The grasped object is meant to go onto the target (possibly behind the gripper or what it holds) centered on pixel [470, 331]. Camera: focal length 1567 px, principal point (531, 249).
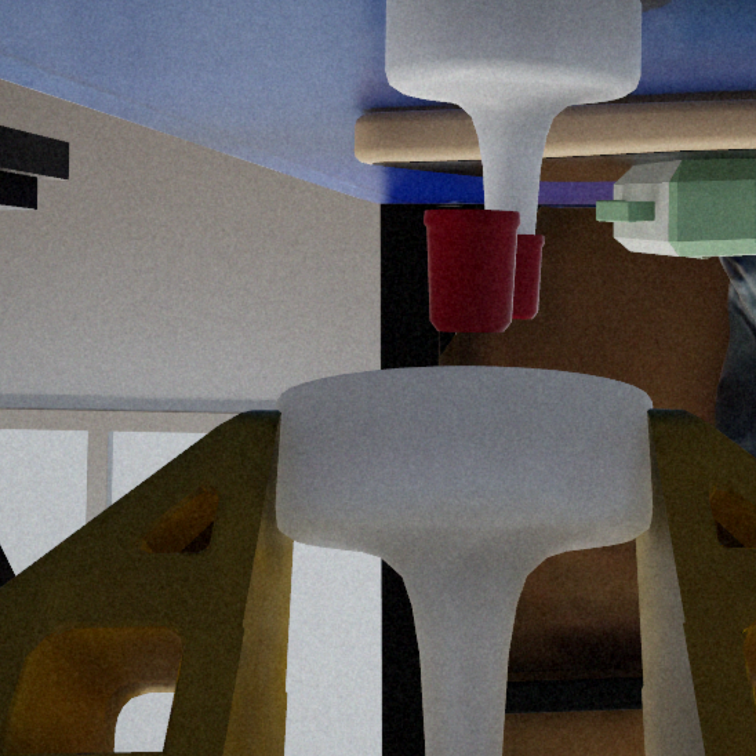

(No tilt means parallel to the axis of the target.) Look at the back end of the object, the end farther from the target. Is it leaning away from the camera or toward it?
Toward it

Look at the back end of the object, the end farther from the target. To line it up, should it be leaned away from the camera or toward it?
Away
